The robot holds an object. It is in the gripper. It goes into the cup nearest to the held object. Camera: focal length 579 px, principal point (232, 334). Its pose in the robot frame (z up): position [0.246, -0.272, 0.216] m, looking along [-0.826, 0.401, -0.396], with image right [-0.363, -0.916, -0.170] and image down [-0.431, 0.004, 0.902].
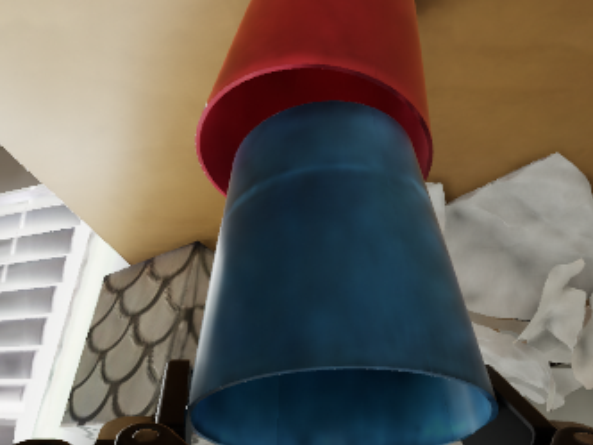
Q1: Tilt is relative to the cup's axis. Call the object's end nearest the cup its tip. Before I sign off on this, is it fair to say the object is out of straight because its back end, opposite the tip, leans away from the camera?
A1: No

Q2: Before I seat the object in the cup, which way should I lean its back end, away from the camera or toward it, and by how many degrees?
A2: Away from the camera, by 2 degrees.

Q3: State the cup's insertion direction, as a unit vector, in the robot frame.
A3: [0.00, 0.00, -1.00]

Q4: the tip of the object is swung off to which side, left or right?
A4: left

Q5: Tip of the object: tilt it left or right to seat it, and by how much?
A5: Right by 8°

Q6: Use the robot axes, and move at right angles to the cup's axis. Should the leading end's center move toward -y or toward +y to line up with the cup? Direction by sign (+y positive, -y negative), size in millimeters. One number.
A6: 5.0

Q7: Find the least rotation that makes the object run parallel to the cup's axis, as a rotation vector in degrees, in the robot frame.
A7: [-9, 1, 0]

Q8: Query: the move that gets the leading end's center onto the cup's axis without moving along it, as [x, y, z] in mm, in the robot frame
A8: [-2.1, 5.0, 0.0]

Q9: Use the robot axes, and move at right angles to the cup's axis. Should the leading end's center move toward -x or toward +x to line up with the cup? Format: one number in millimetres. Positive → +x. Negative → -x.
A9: -2.1

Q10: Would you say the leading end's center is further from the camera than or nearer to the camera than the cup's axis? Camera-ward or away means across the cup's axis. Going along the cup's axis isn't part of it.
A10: nearer

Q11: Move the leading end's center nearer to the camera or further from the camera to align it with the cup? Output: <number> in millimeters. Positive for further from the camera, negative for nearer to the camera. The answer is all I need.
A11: 3.7

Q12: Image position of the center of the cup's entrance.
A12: (310, 161)

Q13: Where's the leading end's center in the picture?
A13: (321, 170)

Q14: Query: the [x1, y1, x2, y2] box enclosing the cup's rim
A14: [200, 68, 428, 227]

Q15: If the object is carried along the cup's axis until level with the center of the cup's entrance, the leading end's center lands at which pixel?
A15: (323, 154)
